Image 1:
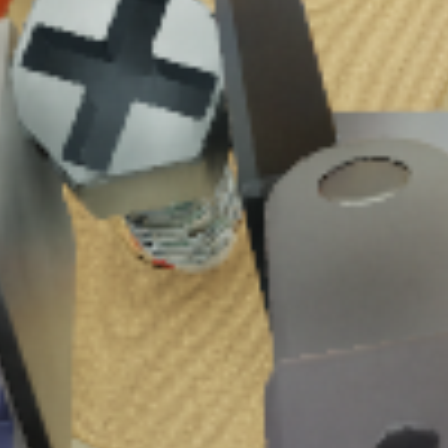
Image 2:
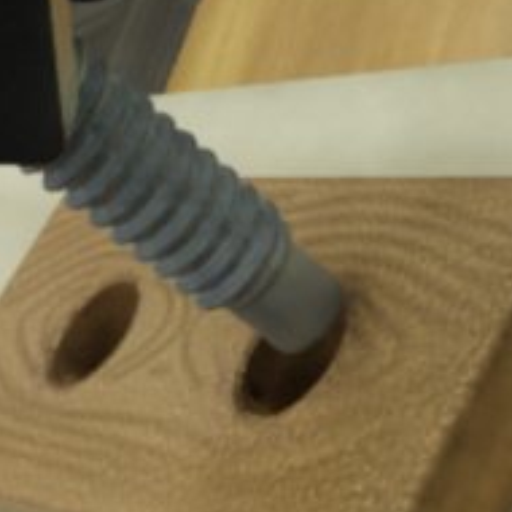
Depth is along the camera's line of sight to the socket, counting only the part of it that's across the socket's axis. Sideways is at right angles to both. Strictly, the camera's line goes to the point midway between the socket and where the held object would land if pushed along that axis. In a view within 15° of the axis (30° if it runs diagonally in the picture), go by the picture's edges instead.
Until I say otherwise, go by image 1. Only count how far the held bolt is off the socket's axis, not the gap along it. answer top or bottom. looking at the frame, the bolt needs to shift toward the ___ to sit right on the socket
top
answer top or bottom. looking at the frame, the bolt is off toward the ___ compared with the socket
bottom
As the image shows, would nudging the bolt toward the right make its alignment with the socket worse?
Yes
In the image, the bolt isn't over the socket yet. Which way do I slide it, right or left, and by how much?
Left, 2 mm
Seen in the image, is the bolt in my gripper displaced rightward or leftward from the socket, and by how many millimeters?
Rightward, 2 mm
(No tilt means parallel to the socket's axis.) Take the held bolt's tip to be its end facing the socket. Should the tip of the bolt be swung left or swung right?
It should be swung right.
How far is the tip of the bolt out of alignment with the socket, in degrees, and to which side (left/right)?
3.6 degrees, left
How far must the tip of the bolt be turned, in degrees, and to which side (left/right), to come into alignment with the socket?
3.6 degrees, right
